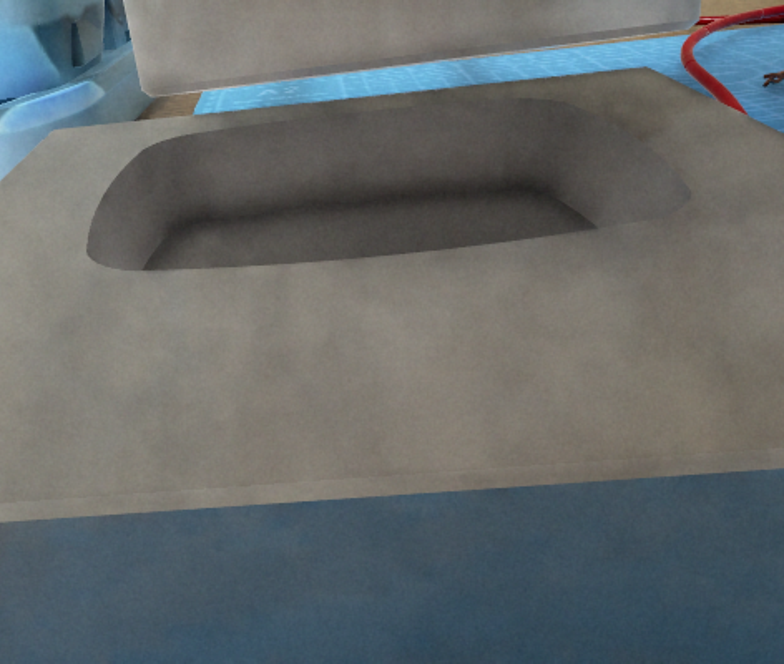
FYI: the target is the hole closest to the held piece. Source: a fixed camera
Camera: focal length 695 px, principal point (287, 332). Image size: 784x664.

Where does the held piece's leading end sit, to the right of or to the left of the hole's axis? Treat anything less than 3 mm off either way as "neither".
right
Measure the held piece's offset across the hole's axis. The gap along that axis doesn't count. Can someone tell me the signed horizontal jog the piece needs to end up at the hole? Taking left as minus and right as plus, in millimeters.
-5.2 mm
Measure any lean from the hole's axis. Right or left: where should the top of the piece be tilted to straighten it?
right
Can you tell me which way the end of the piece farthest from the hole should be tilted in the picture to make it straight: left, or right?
Right
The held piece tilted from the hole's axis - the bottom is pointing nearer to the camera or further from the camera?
nearer
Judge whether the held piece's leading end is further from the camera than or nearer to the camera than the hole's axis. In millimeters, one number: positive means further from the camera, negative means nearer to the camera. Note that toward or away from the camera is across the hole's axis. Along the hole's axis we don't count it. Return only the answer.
+15.2
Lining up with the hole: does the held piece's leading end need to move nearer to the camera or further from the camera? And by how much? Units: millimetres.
15.2 mm nearer
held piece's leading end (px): (394, 67)
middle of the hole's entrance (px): (364, 166)
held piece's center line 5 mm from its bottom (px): (392, 33)
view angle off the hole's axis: 70.8 deg
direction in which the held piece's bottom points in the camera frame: [0.12, 0.94, 0.33]
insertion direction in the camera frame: [0.11, 0.84, 0.53]
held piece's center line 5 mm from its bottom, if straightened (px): (393, 34)
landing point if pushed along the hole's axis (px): (396, 134)
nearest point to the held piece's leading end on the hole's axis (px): (361, 93)
